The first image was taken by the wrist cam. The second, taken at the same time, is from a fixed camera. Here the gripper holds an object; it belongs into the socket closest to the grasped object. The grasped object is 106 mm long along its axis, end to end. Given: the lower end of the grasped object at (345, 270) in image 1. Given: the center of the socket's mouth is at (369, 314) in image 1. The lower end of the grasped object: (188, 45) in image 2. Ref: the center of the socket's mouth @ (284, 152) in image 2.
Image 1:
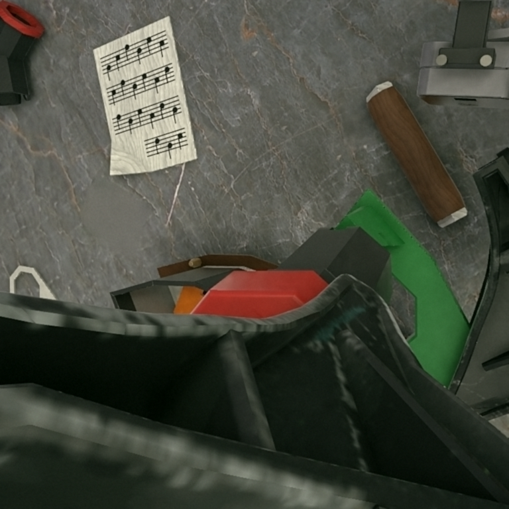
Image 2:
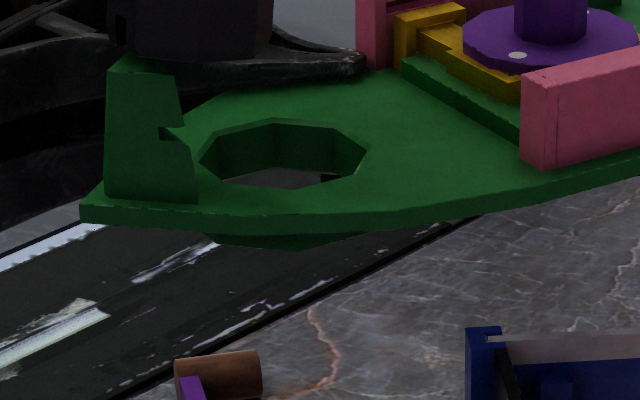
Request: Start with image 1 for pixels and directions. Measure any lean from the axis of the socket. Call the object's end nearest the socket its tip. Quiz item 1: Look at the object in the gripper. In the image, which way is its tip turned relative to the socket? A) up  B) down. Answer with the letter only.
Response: A
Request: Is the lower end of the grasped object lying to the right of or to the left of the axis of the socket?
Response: Left
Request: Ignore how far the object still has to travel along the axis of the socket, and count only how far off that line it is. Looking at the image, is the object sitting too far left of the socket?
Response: Yes
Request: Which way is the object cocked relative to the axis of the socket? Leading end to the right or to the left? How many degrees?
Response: Left, 5°
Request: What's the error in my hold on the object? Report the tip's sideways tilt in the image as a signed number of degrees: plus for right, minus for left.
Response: -5°
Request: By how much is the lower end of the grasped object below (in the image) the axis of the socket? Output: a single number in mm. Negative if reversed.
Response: -28
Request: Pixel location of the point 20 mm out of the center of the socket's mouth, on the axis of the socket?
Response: (358, 323)
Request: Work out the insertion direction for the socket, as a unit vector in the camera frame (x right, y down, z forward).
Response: [0.44, -0.12, 0.89]
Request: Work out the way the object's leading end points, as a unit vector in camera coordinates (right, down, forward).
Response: [0.36, -0.28, 0.89]
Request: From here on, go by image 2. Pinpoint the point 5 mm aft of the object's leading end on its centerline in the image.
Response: (189, 27)
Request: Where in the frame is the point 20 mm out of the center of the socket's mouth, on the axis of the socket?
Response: (281, 87)
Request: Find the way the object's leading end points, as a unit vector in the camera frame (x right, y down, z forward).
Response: [-0.07, 0.95, 0.29]
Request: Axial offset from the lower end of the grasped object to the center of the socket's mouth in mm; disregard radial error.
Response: 39 mm
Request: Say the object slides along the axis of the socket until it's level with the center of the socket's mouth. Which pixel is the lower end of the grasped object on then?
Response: (196, 176)
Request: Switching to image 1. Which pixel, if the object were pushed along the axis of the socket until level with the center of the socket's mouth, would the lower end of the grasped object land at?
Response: (367, 259)
